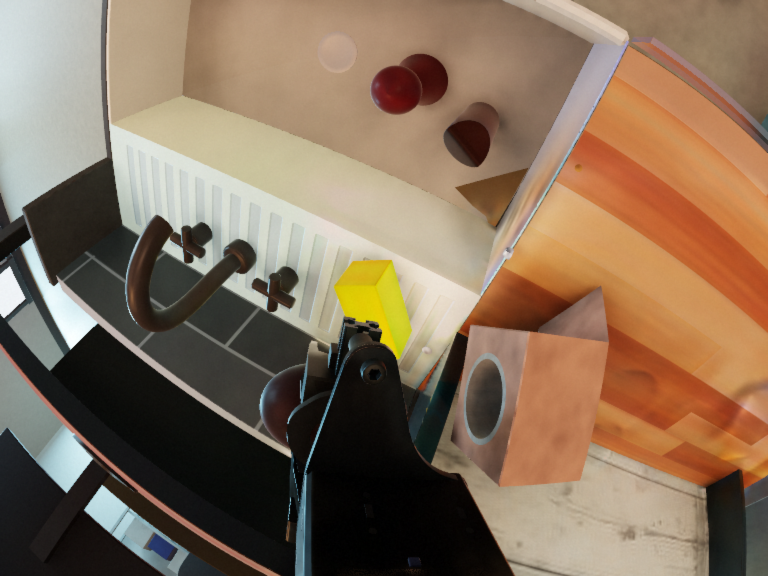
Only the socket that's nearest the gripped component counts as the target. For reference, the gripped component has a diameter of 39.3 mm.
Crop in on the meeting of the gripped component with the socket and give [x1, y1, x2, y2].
[150, 176, 550, 576]
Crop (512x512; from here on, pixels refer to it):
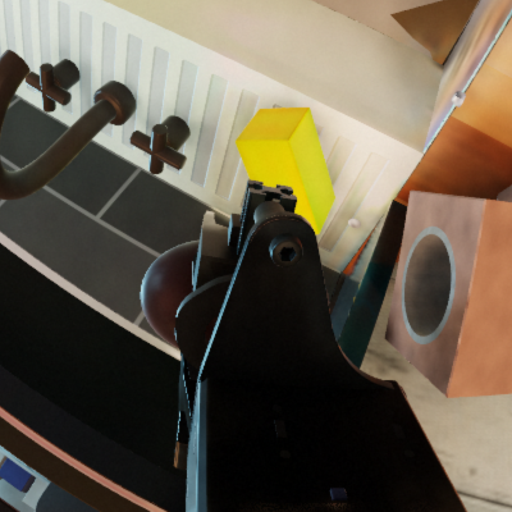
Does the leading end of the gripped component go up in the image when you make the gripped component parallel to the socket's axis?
no
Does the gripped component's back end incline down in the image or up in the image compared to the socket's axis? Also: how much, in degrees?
down, 4°
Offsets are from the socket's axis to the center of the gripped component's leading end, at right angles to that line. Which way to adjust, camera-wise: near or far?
Far.
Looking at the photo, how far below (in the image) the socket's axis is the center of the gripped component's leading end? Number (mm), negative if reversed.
9
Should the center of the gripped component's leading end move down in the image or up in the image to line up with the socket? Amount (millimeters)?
up, 9 mm
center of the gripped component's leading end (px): (328, 302)
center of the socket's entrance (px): (425, 285)
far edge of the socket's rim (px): (404, 284)
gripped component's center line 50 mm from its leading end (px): (177, 295)
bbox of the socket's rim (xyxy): [404, 234, 451, 336]
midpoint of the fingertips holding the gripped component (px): (232, 291)
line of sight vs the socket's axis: 64°
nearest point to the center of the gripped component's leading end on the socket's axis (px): (320, 275)
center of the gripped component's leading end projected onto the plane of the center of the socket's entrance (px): (440, 309)
